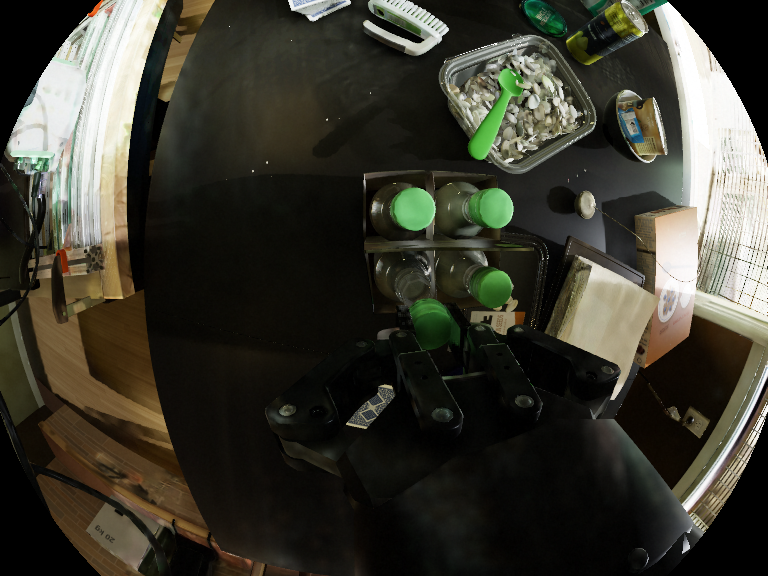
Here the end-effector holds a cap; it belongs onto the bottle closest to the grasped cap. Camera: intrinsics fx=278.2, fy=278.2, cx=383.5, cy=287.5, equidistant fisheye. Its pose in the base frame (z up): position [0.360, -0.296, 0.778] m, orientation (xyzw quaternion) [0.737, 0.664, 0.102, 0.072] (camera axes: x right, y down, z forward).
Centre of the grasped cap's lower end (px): (425, 316)
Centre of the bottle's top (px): (417, 294)
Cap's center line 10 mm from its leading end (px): (429, 325)
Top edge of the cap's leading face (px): (427, 297)
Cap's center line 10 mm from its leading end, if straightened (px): (429, 322)
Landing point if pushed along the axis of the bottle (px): (424, 313)
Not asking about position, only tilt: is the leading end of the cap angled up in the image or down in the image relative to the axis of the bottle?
Up
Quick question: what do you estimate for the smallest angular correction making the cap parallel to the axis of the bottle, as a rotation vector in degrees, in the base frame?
[-1, -9, 0]
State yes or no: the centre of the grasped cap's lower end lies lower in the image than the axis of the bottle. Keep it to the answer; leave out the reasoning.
Yes
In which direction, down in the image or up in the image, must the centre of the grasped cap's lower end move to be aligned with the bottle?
Up
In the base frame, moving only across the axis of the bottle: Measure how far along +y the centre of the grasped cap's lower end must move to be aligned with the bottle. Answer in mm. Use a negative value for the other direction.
-3.2
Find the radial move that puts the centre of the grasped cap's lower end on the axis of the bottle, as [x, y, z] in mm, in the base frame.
[-12.7, -3.2, 0.0]
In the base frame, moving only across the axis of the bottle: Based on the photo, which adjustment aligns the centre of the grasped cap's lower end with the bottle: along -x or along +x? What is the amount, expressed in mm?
12.7 mm -x
